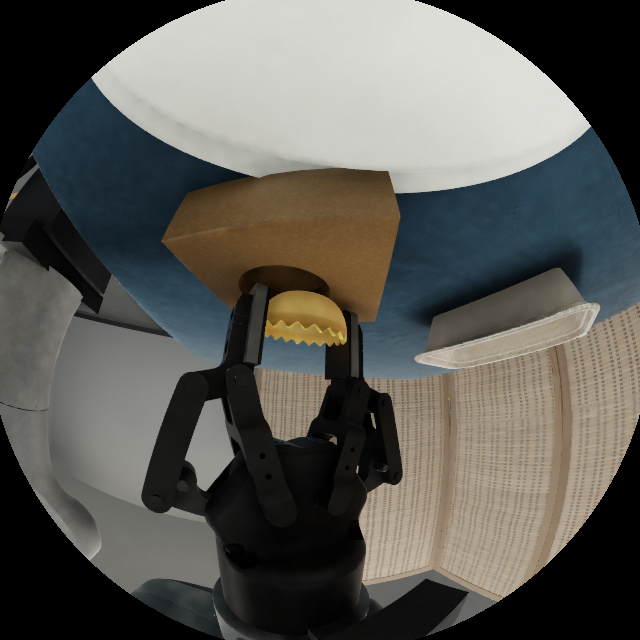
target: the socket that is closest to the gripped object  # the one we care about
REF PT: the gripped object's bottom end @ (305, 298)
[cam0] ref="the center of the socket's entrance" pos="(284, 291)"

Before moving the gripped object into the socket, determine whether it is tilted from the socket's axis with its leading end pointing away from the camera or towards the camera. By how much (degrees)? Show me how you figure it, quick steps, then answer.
If it were straight, the gripped object would be seen about 64° from end-on
It's seen about 70° from end-on
Its back end leans 70 - 64 = 6° away from the camera, so its leading end points towards the camera
Answer: 6° towards
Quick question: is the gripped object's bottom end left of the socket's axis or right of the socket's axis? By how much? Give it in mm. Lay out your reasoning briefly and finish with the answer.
Leading end at (305, 298), socket at (284, 291)
Gap along the axis ≈ 2.1 mm
Pushed straight in, it lands at (306, 295)
Its miss has a component of 22.4 px right
Scale that way ≈ 1.88 px/mm
Offset = 22.4 / 1.88 = 11.9 mm
Answer: 11.9 mm right
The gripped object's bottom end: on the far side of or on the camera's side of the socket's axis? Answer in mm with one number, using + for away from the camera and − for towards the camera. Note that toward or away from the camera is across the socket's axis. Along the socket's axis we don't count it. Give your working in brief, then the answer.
Leading end at (305, 298), socket at (284, 291)
Gap along the axis ≈ 2.1 mm
Pushed straight in, it lands at (306, 295)
Its miss has a component of 1.3 px away from the camera
Scale that way ≈ 0.86 px/mm
Offset = 1.3 / 0.86 = 1.5 mm
Answer: 1.5
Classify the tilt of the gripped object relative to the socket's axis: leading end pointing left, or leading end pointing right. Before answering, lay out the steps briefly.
Leading end at (305, 298)
20 mm back along its center line: (300, 335)
If it were straight, that would be at (302, 334)
The difference has a component of 1.8 px left
At about 1.98 px/mm, that's 1.8 / 1.98 = 0.9 mm
Its back end leans asin(0.9 / 20) = 3° that way, so its leading end points right
Answer: right
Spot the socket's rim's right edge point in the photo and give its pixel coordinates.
(330, 296)
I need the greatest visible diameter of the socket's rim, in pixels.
93
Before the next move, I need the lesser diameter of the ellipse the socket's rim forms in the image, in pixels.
44
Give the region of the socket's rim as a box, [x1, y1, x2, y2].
[238, 265, 330, 310]
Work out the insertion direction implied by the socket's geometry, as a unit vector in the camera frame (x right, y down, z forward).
[0.05, -0.93, 0.36]
